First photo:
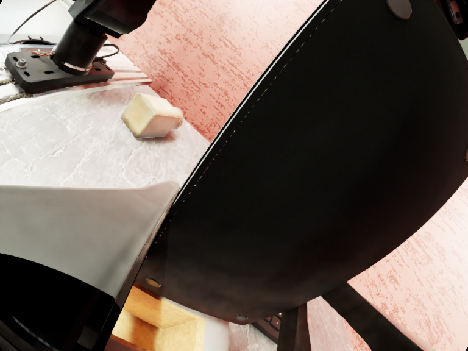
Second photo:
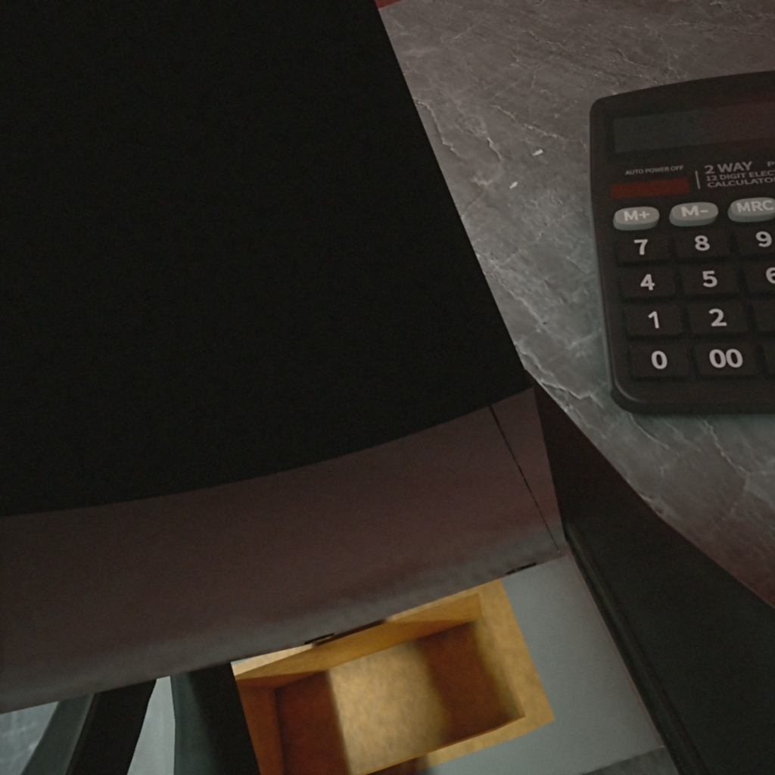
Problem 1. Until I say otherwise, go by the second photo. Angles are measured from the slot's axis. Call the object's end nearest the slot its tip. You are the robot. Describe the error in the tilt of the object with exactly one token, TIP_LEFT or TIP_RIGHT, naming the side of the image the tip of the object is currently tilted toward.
TIP_RIGHT
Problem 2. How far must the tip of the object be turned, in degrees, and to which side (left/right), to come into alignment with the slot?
9 degrees, left
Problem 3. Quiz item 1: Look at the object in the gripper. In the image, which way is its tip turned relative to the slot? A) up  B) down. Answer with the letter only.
A
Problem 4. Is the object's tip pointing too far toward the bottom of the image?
No
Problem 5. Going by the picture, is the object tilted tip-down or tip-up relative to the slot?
tip-up
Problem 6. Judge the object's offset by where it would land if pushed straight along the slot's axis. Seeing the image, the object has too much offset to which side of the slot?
The right
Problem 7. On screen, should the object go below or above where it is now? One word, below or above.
below
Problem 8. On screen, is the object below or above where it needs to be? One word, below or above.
above
